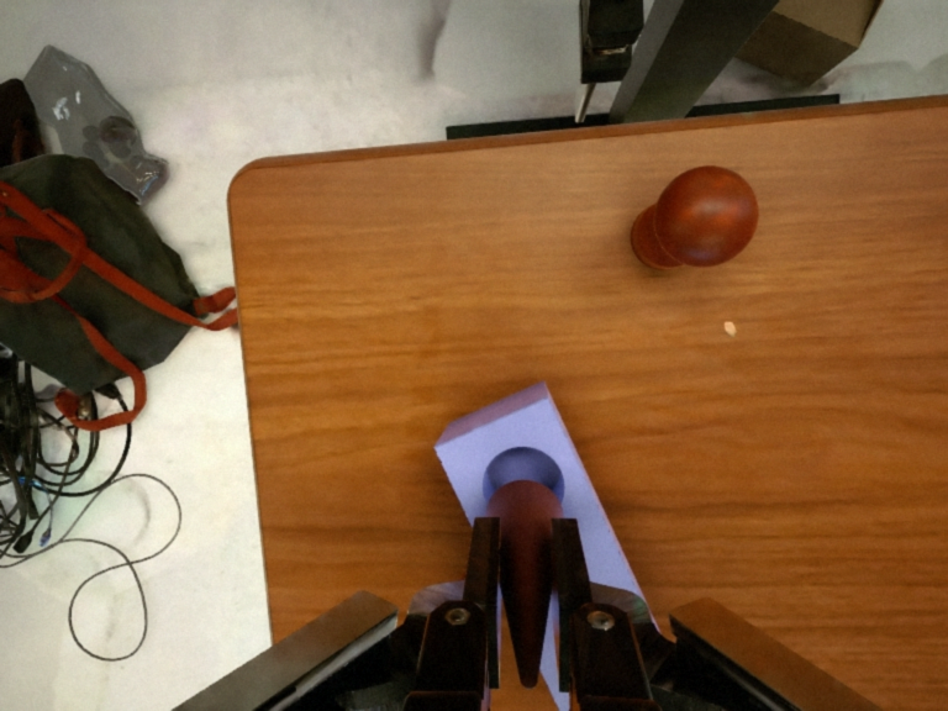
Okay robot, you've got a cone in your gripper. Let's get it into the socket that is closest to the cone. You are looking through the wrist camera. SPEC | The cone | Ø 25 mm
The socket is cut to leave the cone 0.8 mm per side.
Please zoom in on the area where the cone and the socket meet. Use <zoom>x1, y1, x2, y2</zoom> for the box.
<zoom>330, 351, 690, 711</zoom>
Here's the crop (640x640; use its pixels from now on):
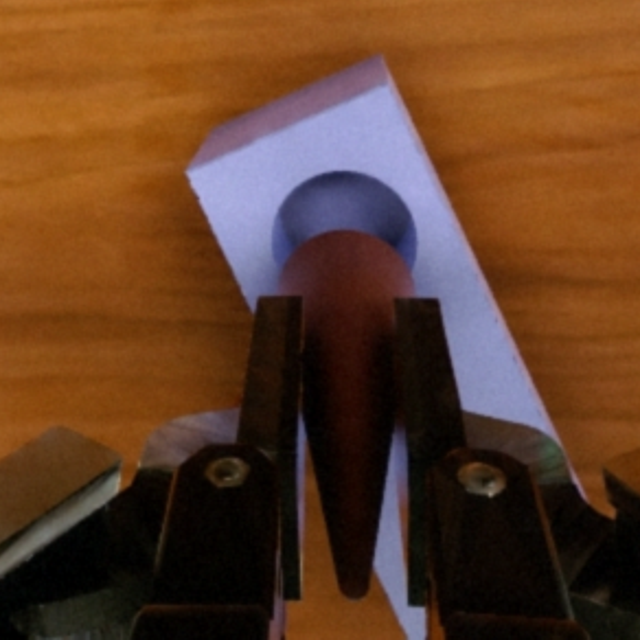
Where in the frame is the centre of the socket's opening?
[343, 242]
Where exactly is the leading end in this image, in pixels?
[345, 296]
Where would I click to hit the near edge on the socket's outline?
[344, 170]
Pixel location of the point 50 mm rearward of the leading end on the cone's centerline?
[349, 451]
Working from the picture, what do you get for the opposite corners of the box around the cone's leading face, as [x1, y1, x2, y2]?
[276, 229, 415, 362]
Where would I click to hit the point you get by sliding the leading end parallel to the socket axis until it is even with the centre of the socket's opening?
[345, 291]
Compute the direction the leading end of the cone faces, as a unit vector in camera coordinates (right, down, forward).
[0.08, -0.11, 0.99]
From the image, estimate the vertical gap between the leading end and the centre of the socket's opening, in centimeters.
0.28 cm
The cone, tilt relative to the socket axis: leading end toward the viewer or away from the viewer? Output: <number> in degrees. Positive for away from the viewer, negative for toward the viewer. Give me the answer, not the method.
-1.0
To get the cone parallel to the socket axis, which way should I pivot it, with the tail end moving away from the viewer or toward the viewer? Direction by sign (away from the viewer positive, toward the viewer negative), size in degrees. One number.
-1.0
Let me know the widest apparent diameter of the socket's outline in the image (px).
147 px
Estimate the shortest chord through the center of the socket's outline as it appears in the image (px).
141 px
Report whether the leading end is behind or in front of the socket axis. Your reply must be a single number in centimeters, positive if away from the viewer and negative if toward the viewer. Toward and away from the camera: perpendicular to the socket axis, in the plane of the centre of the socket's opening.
0.91
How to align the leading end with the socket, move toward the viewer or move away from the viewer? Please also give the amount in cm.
Toward, 0.91 cm
